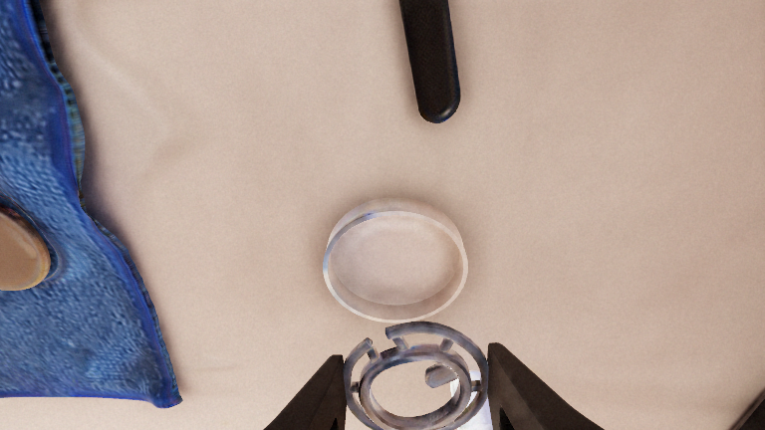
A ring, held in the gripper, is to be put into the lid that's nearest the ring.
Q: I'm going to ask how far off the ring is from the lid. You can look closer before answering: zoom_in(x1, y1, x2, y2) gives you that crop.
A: zoom_in(180, 60, 550, 430)
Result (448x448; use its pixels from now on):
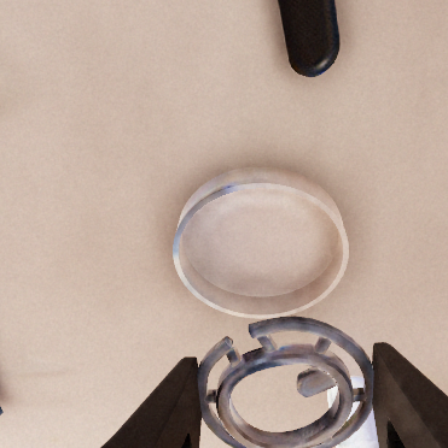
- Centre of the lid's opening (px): x=260, y=257
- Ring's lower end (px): x=281, y=387
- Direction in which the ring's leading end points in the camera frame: [0.03, -0.42, 0.91]
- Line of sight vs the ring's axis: 46°
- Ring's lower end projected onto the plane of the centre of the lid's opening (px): x=275, y=271
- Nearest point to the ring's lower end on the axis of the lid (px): x=261, y=372

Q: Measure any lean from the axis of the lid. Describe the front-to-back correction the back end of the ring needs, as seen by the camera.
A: Leaning away from the camera

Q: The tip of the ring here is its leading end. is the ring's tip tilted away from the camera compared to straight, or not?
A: yes

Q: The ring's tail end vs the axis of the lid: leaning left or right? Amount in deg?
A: Left, 1°

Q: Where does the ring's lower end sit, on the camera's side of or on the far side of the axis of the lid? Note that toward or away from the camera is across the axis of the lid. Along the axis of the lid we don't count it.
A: Far side

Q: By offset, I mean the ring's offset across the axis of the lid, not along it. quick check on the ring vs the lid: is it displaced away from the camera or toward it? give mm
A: away from the camera, 5.2 mm
